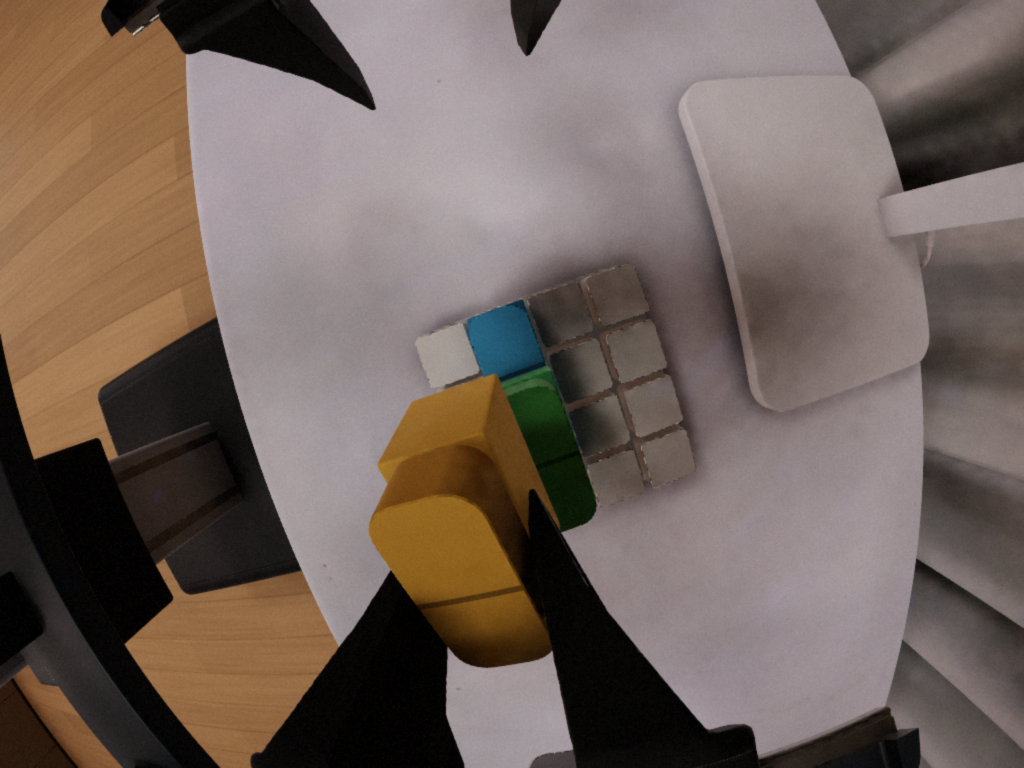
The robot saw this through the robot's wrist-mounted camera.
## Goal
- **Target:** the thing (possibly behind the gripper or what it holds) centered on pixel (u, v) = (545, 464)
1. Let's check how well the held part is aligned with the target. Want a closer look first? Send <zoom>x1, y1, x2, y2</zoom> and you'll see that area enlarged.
<zoom>320, 230, 670, 580</zoom>
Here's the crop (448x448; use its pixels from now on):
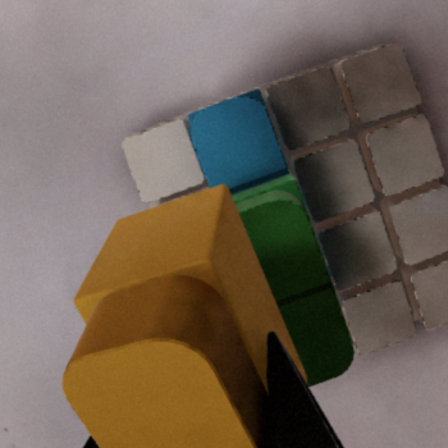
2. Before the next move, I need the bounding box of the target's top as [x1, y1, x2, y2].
[217, 200, 354, 389]
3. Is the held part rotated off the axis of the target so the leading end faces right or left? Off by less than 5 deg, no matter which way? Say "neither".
neither
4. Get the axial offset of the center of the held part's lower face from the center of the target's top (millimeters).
23 mm
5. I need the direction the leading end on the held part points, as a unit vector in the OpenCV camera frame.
[0.05, -0.38, 0.92]
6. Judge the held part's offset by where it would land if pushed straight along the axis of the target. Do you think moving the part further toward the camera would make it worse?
Yes
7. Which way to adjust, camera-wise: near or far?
Far.
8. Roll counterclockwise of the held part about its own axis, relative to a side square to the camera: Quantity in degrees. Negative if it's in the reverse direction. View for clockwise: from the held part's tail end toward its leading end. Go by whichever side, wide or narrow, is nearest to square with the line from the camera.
30.2
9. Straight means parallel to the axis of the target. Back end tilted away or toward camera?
away
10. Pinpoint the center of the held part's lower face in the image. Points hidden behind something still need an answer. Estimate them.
[216, 305]
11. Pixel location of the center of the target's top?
[288, 300]
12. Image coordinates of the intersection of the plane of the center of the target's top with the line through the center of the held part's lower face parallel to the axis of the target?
[221, 281]
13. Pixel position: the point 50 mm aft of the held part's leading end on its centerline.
[193, 444]
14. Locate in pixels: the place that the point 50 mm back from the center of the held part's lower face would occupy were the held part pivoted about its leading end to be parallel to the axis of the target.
[202, 390]
